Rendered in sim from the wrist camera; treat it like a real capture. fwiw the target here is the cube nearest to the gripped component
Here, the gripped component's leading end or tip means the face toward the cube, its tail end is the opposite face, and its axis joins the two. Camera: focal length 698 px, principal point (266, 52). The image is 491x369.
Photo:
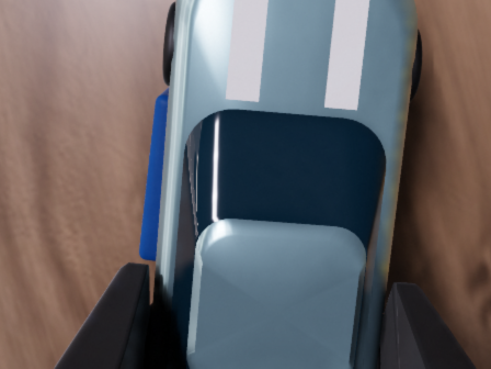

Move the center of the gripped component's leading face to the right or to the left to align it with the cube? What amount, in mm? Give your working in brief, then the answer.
Leading end at (273, 193), cube at (230, 190)
Gap along the axis ≈ 2.5 mm
Pushed straight on, it lands at (273, 188)
Its miss has a component of 42.6 px to the right
Scale that way ≈ 6.8 px/mm
Offset = 42.6 / 6.8 = 6.3 mm
Answer: left, 6.3 mm
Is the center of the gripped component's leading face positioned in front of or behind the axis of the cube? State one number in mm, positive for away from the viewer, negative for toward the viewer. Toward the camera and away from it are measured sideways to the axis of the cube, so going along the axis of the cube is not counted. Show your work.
Leading end at (273, 193), cube at (230, 190)
Gap along the axis ≈ 2.5 mm
Pushed straight on, it lands at (273, 188)
Its miss has a component of 9.2 px toward the viewer
Scale that way ≈ 6.64 px/mm
Offset = 9.2 / 6.64 = 1.4 mm
Answer: -1.4
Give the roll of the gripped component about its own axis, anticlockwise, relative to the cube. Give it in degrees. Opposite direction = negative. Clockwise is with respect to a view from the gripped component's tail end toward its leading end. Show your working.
Across its leading end, its midline runs from (160, 184) to (385, 202)
Matched to the cube, that would run from (160, 182) to (384, 204)
So it's rolled about 1° anticlockwise
Answer: 1
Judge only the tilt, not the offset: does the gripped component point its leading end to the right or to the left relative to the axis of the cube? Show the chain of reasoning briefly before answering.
Leading end at (273, 193)
20 mm back along its center line: (281, 252)
If it were straight, that would be at (270, 246)
The difference has a component of 12.1 px to the right
At about 8.71 px/mm, that's 12.1 / 8.71 = 1.4 mm
Its tail end leans asin(1.4 / 20) = 4° that way, so its leading end points to the left
Answer: left
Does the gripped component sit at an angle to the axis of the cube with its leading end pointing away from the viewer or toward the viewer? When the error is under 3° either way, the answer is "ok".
ok
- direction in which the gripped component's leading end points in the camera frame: [-0.04, -0.14, 0.99]
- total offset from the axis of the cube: 6.4 mm
